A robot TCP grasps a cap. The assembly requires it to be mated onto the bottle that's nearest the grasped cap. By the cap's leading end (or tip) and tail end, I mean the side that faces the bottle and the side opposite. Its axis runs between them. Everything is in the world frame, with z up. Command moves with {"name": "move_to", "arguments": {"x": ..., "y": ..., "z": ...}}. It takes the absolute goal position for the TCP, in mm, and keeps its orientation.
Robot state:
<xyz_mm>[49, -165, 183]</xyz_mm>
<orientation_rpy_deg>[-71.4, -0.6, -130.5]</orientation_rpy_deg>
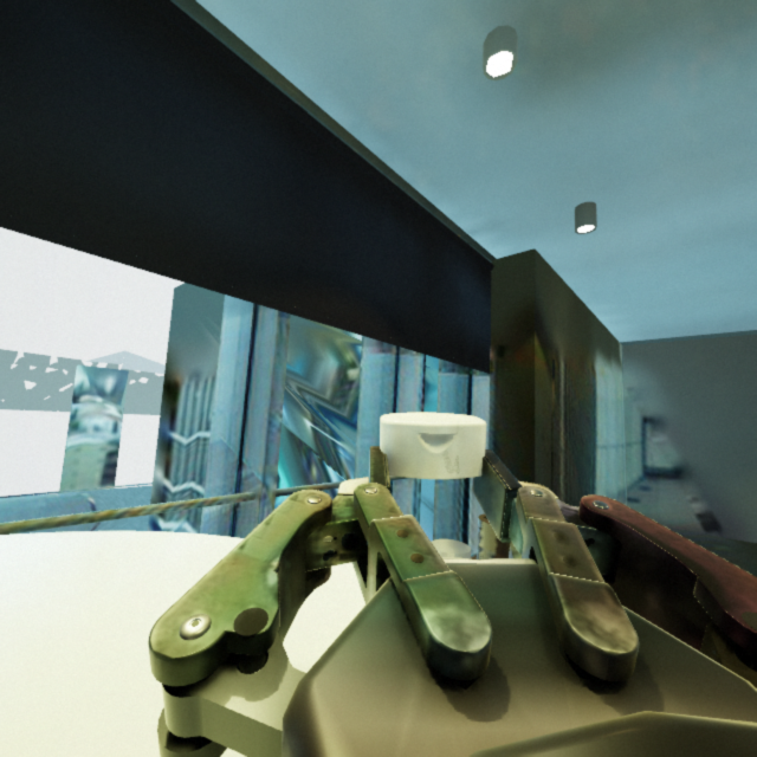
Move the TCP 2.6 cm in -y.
{"name": "move_to", "arguments": {"x": 49, "y": -191, "z": 183}}
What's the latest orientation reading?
[-71.4, -0.6, -130.5]
